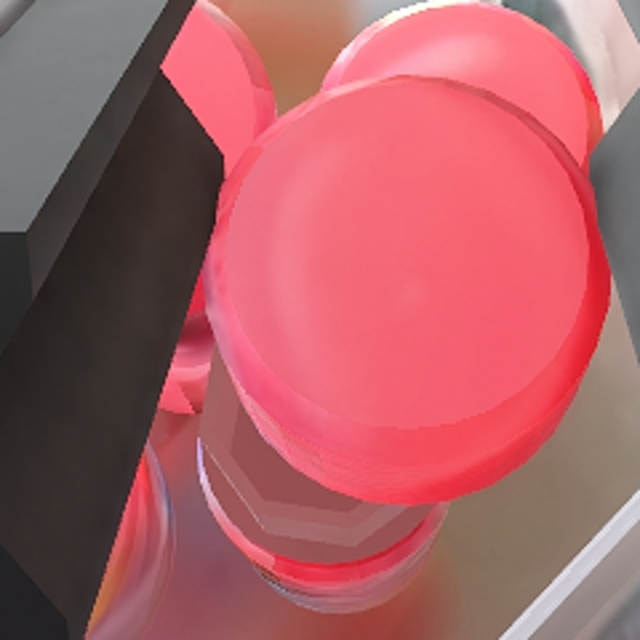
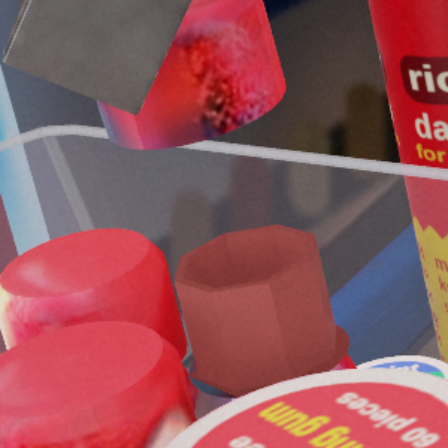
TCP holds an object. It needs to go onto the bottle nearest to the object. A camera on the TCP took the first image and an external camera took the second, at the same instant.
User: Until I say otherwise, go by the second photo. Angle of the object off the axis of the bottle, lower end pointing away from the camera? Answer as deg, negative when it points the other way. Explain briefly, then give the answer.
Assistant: If it were straight, the object would be seen about 71° from end-on
It's seen about 70° from end-on
Its top leans 71 - 70 = 1° nearer to the camera, so its lower end points further from the camera
Answer: 1

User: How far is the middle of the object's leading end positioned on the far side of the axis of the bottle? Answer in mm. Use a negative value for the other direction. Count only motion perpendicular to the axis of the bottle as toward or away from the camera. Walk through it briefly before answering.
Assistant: Lower end at [196, 110], bottle at [245, 257]
Gap along the axis ≈ 23.0 mm
Pushed straight on, it lands at [229, 242]
Its miss has a component of 18.4 px further from the camera
Scale that way ≈ 2.46 px/mm
Offset = 18.4 / 2.46 = 7.5 mm
Answer: 7.5

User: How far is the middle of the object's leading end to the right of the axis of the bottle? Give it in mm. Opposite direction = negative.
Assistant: -1.9

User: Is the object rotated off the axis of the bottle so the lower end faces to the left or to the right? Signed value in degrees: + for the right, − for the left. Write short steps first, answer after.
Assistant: Lower end at [196, 110]
10 mm back along its center line: [179, 52]
If it were straight, that would be at [182, 51]
The difference has a component of 2.9 px to the left
At about 6.49 px/mm, that's 2.9 / 6.49 = 0.4 mm
Its top leans asin(0.4 / 10) = 2° that way, so its lower end points to the right
Answer: 2
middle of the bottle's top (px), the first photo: [322, 405]
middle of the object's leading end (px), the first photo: [406, 327]
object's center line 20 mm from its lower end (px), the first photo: [406, 248]
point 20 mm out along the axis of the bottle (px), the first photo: [315, 360]
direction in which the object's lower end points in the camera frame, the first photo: [0.02, 0.24, 0.97]
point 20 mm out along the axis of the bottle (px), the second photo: [217, 141]
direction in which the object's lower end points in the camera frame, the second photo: [0.24, 0.87, 0.43]
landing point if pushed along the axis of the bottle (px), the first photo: [401, 383]

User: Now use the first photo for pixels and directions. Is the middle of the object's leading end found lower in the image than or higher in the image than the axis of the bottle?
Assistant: higher

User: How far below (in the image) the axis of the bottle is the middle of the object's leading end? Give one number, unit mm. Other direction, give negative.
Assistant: -2.1
